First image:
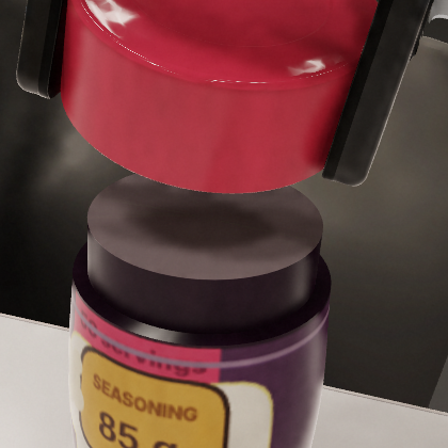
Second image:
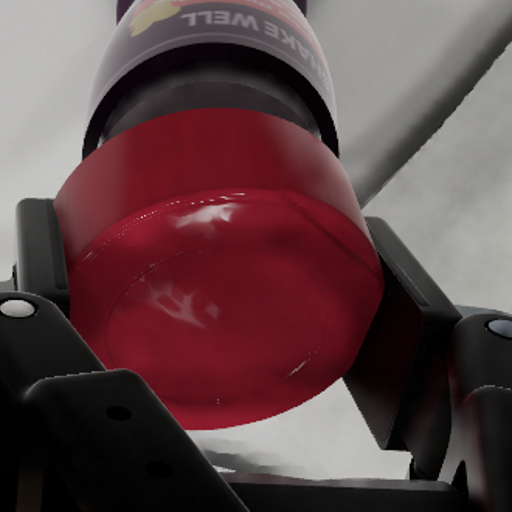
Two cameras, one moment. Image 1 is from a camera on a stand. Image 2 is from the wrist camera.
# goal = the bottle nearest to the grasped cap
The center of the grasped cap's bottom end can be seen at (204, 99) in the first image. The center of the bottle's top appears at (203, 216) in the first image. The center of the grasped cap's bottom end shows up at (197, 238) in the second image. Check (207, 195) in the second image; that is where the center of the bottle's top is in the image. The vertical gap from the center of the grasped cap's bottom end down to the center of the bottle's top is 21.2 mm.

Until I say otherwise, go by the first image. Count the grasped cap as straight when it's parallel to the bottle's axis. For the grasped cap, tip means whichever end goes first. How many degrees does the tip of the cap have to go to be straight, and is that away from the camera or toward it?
12°, toward the camera
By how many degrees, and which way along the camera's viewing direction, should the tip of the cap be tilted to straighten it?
12° toward the camera
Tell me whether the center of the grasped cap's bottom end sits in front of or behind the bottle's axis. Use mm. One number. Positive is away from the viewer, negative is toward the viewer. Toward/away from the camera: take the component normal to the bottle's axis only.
2.9
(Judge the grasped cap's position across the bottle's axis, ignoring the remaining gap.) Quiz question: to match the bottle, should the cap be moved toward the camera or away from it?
Toward it
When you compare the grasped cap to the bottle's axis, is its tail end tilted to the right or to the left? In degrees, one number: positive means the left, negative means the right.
-7
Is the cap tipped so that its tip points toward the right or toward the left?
Its tip points toward the left.
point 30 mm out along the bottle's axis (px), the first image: (214, 56)
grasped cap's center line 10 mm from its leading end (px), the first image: (215, 48)
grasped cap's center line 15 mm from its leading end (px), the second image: (210, 302)
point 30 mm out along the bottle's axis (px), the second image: (205, 281)
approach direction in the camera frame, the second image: [0.14, -0.58, 0.80]
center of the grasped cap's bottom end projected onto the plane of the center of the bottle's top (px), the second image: (199, 181)
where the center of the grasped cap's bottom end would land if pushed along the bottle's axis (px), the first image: (197, 208)
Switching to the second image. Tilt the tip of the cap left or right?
Right
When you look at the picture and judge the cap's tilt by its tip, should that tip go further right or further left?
The tip should go further right.
